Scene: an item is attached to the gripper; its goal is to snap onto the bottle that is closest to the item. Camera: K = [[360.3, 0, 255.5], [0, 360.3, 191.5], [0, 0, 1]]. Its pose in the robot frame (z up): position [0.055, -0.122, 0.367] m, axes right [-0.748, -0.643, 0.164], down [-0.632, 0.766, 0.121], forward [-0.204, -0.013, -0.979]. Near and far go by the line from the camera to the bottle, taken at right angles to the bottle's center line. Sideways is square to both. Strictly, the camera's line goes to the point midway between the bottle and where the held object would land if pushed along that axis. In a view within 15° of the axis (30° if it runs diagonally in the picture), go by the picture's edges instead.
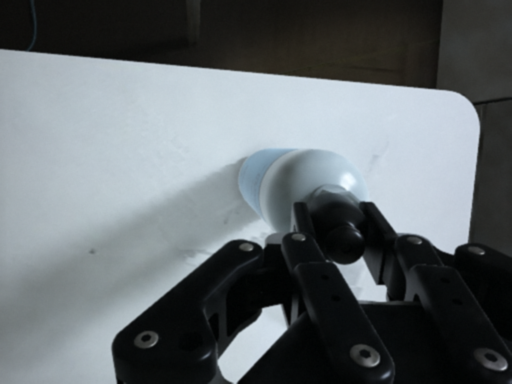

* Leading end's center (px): (329, 219)
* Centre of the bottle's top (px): (342, 212)
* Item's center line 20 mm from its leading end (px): (337, 233)
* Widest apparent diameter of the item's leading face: 57 px
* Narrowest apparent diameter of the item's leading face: 53 px
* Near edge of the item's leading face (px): (304, 206)
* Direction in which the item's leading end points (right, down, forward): [0.02, -0.23, 0.97]
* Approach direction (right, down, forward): [-0.16, -0.12, 0.98]
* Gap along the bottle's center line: 7.0 mm
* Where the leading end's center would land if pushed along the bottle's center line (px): (324, 216)
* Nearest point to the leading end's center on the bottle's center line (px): (348, 215)

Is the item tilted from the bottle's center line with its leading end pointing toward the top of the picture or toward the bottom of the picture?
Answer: Up

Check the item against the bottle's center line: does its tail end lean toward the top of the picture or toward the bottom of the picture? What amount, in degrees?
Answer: 10° down

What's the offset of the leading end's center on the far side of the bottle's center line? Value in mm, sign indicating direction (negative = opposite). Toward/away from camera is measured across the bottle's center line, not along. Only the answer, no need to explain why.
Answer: -7.8

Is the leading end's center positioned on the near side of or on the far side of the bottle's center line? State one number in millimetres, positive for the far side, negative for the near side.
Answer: -7.8

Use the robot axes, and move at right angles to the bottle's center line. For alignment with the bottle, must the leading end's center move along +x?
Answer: No

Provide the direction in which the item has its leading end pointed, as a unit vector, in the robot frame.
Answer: [-0.06, -0.20, -0.98]

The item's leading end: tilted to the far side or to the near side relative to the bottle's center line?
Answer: Far side

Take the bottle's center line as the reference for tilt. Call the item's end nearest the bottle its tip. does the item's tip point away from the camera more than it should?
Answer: yes

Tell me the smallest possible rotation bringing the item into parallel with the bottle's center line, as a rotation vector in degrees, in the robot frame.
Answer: [11, -4, 0]

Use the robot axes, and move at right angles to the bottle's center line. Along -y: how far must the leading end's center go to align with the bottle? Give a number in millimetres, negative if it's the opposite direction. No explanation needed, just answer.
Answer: 7.8
